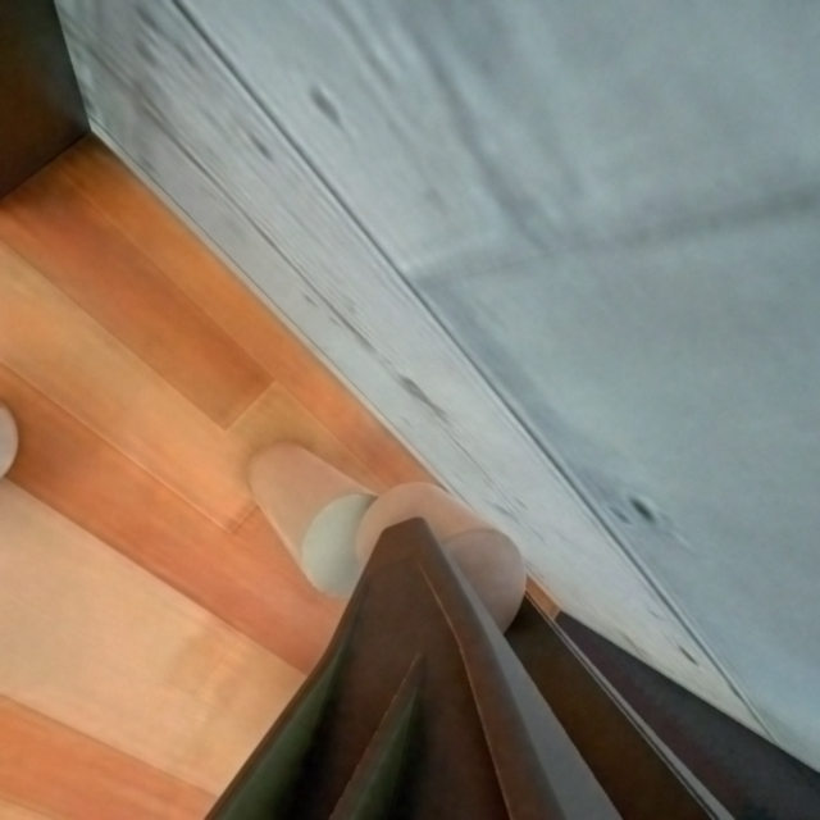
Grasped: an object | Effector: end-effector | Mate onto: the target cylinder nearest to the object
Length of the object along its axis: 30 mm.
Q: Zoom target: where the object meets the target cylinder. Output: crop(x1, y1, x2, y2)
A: crop(230, 360, 540, 670)
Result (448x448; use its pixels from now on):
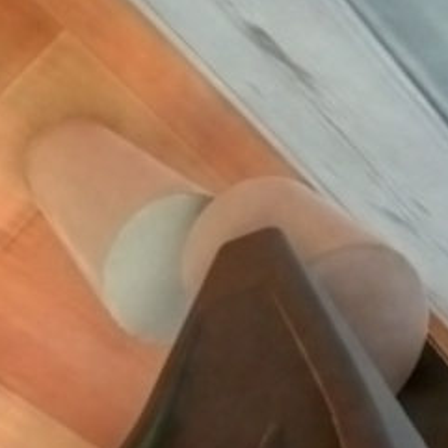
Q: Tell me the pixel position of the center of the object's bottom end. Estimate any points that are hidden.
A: [260, 254]
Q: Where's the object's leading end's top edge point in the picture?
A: [263, 176]
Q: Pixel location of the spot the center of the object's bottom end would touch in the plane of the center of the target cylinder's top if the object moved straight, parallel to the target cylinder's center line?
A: [225, 229]
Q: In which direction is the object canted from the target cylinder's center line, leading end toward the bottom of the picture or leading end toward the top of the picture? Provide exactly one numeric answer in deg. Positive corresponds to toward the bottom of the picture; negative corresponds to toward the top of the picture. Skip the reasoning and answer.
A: -5
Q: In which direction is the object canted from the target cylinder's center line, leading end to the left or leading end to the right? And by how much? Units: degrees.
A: Right, 4 degrees
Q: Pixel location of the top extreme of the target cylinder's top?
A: [179, 192]
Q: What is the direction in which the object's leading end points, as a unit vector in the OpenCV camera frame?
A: [-0.39, -0.18, 0.90]
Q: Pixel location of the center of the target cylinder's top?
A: [180, 268]
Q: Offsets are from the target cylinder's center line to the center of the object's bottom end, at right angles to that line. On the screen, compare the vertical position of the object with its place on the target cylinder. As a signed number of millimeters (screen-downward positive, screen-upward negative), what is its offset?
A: -6.2 mm
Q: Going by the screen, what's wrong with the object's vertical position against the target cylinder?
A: It's high
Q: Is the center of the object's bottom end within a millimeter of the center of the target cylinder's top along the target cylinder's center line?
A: No
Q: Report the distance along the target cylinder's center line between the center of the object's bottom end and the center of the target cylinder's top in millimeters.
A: 15.1 mm
